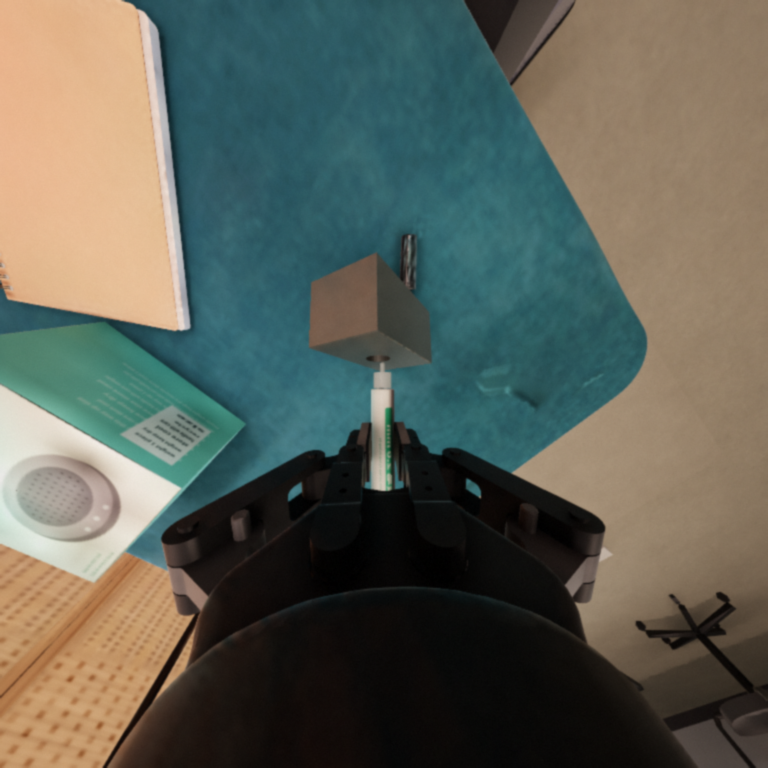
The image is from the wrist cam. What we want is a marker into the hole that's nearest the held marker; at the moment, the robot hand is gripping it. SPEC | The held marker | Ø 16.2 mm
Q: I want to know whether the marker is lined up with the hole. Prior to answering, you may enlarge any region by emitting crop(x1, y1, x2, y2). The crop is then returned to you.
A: crop(330, 320, 440, 430)
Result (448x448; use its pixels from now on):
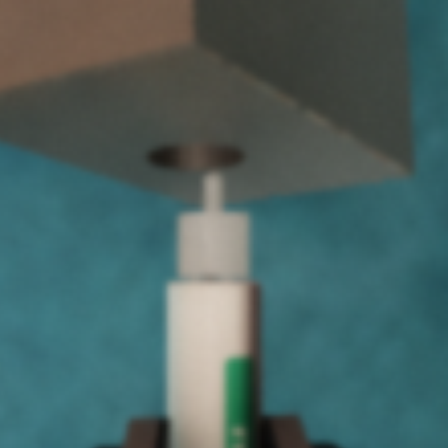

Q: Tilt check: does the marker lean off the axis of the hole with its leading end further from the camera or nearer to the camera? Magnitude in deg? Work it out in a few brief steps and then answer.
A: If it were straight, the marker would be seen about 76° from end-on
It's seen about 81° from end-on
Its tail end leans 81 - 76 = 5° further from the camera, so its leading end points nearer to the camera
Answer: 5 deg nearer

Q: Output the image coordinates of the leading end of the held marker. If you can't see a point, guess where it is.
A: (213, 171)

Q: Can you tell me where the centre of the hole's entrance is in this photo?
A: (196, 157)

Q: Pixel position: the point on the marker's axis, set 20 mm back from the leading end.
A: (214, 288)

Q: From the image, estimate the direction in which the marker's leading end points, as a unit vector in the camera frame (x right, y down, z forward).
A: [-0.01, -1.00, 0.06]

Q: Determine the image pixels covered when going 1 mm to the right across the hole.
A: 5.7

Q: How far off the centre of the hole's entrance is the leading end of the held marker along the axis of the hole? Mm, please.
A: 3.2 mm

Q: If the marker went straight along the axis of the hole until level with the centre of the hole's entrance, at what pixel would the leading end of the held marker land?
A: (213, 154)
